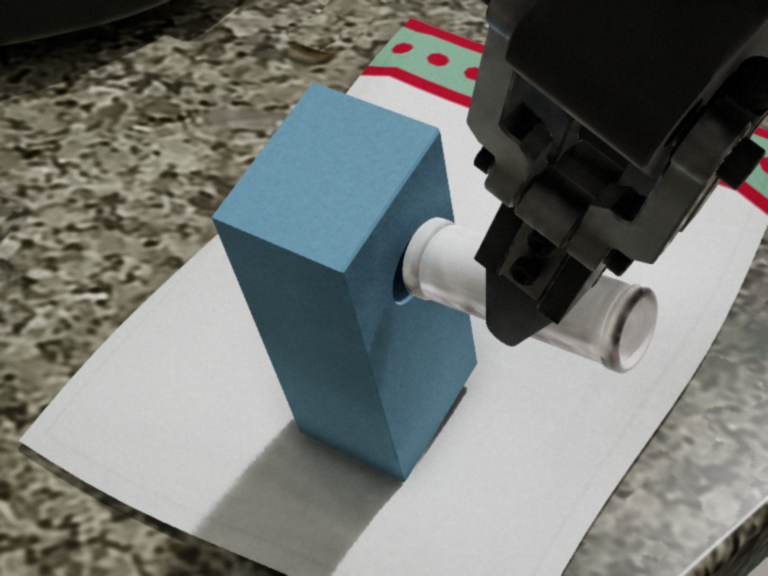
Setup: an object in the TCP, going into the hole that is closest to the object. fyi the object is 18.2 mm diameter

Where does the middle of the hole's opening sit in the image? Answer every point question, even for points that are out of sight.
(414, 264)

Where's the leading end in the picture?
(425, 256)

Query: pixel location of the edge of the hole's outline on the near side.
(399, 258)

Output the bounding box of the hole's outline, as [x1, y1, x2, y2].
[392, 224, 436, 304]

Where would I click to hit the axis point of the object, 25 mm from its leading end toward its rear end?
(520, 290)

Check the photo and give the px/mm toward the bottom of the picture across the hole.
4.4

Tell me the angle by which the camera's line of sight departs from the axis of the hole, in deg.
69

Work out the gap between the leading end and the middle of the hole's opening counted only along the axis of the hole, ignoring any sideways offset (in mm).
2.9

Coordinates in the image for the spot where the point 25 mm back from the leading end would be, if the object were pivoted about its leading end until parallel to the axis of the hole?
(526, 297)

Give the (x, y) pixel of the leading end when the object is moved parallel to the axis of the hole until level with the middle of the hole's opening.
(414, 251)

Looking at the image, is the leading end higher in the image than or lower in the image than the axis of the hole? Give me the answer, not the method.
Higher

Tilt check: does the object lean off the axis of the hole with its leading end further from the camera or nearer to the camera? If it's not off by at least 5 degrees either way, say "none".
Further

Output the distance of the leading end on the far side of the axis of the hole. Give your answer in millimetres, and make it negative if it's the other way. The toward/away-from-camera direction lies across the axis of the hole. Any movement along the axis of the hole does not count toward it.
-3.2

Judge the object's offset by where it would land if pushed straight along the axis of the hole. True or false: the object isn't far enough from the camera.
True

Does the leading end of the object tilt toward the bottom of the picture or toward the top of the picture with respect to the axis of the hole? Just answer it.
Down
